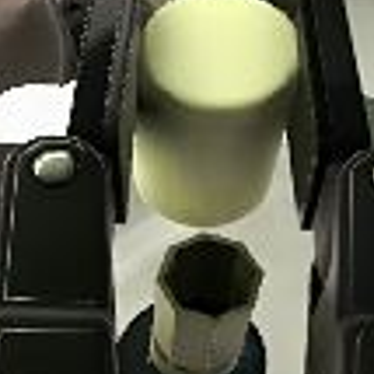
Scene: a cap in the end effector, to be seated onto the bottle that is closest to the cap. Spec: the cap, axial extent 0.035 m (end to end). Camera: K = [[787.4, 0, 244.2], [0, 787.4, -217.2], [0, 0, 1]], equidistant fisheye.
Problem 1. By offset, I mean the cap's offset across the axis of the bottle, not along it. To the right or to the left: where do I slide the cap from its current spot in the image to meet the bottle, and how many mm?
To the right, 4.2 mm
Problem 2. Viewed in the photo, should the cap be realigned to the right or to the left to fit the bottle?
Right
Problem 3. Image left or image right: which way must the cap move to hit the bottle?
Image right
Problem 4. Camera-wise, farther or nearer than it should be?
Farther
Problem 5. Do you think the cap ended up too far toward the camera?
No
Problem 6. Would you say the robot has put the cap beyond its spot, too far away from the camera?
Yes
